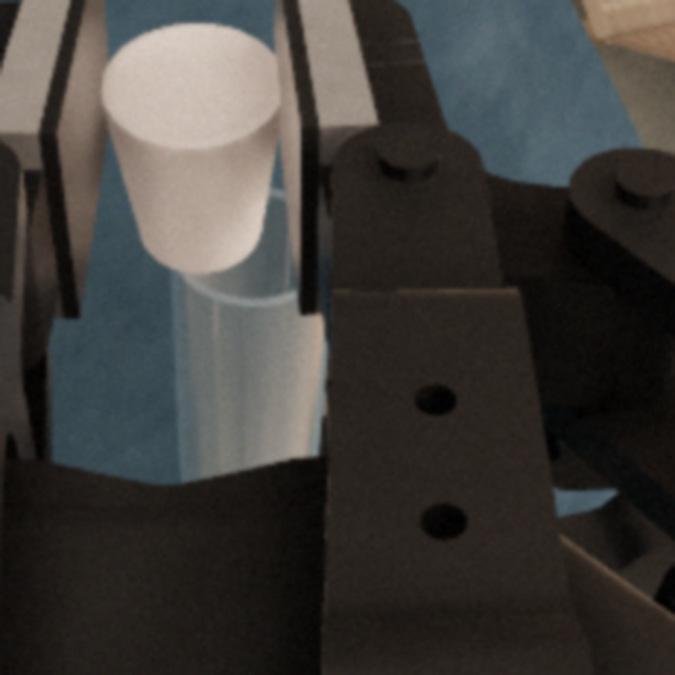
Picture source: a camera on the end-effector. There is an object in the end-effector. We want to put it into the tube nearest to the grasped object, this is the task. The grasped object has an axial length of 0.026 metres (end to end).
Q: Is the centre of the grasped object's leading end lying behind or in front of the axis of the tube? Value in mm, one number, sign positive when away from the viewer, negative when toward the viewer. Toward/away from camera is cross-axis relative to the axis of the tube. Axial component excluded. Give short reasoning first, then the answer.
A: Leading end at [200, 229], tube at [253, 240]
Gap along the axis ≈ 0.7 mm
Pushed straight in, it lands at [201, 233]
Its miss has a component of 7.2 px away from the viewer
Scale that way ≈ 5.58 px/mm
Offset = 7.2 / 5.58 = 1.3 mm
So: 1.3
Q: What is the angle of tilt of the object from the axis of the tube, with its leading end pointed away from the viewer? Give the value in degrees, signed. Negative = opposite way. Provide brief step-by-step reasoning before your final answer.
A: If it were straight, the object would be seen about 45° from end-on
It's seen about 40° from end-on
Its rear end leans 45 - 40 = 5° toward the viewer, so its leading end points away from the viewer
So: 5
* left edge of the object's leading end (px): [139, 230]
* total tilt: 5 degrees
